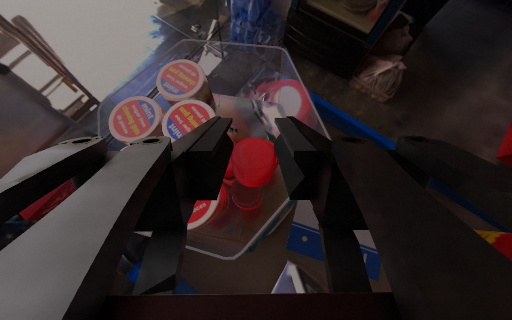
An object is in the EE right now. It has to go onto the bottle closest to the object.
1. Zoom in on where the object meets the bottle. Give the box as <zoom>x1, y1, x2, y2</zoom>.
<zoom>220, 110, 320, 210</zoom>
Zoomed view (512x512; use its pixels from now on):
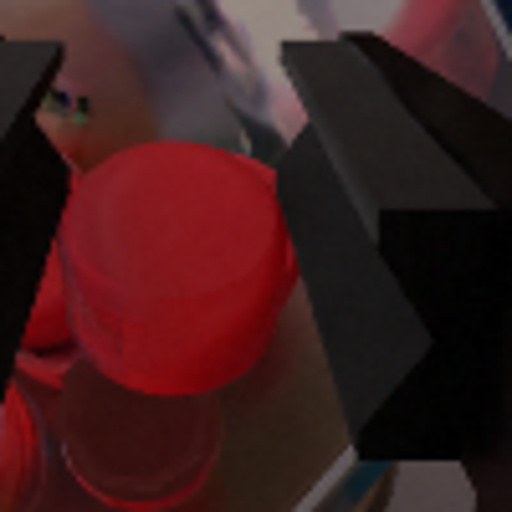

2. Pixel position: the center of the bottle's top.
(132, 409)

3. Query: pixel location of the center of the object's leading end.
(173, 304)

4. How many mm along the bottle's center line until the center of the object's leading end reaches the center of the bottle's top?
Hard to tell when looking along the axis: roughly 4 to 19 mm. A look from the side would help.

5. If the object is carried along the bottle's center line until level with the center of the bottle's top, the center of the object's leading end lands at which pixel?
(174, 323)

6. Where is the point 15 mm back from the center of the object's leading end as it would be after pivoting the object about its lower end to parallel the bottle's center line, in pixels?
(171, 278)

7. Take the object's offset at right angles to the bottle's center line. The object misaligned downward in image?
No

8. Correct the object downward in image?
Yes

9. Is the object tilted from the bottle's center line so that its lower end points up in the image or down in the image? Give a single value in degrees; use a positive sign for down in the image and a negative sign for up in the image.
22

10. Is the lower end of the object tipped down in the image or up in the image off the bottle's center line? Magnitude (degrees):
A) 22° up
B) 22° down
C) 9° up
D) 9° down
B

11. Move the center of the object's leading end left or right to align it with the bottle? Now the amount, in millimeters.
6.2 mm left

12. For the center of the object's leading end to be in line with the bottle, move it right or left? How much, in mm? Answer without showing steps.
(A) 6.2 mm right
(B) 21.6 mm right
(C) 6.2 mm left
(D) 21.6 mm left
C
